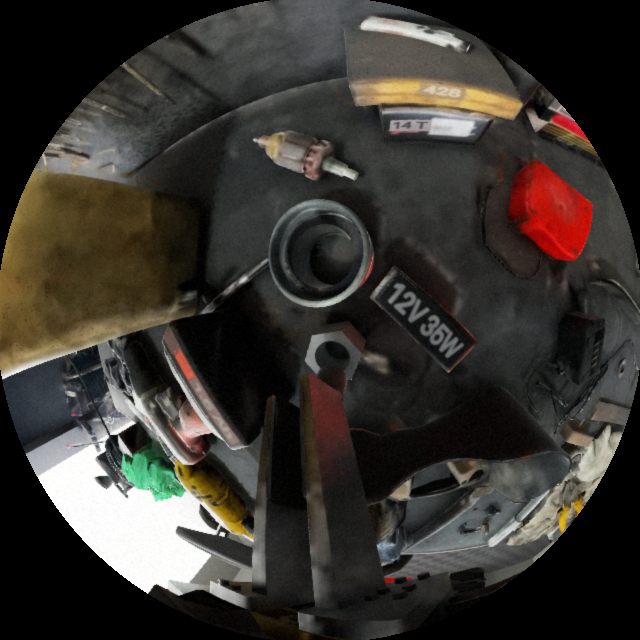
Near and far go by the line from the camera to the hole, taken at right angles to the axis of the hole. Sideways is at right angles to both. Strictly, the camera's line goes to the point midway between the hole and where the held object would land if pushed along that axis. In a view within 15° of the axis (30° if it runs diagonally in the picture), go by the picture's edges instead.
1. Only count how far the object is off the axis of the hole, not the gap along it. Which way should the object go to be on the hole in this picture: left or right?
left
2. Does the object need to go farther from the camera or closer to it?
Closer to the camera, by 7 mm.
